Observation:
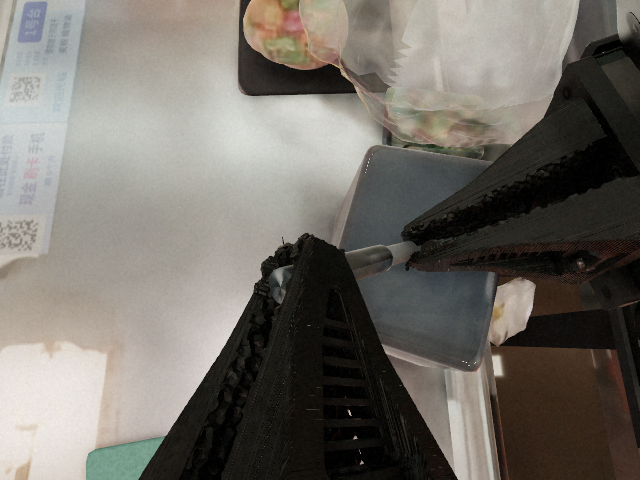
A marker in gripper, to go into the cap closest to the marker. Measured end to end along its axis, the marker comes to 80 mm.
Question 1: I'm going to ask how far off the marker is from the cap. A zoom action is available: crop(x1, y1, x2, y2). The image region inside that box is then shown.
crop(350, 220, 450, 320)
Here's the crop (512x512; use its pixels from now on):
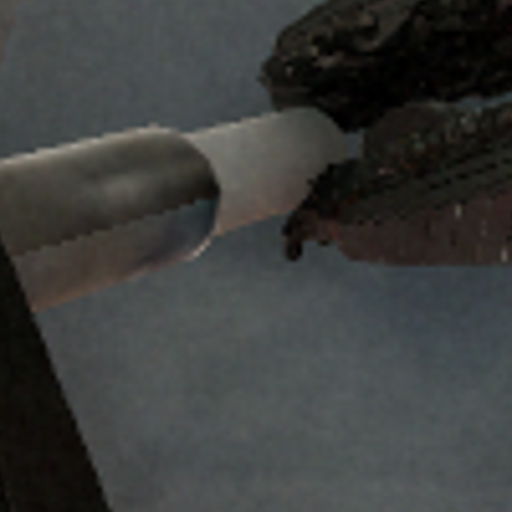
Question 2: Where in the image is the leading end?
[304, 154]
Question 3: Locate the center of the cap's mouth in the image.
[408, 155]
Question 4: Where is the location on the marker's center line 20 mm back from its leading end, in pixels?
[190, 187]
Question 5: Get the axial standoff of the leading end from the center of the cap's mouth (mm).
12
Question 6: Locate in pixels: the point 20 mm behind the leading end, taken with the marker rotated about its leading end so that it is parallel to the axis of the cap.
[169, 123]
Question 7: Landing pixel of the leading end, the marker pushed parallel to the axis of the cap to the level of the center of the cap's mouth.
[373, 170]
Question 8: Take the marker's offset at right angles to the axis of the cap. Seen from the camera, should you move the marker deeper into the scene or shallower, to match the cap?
Shallower
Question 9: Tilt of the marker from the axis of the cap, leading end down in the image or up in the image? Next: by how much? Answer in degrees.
12.6 degrees up
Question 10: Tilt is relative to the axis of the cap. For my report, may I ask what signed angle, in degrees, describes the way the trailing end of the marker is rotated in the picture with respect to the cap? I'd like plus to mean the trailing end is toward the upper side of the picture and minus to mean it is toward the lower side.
-12.6°
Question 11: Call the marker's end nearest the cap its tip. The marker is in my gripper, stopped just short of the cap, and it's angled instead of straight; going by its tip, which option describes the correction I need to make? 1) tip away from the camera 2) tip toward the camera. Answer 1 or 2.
2
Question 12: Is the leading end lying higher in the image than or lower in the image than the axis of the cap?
lower
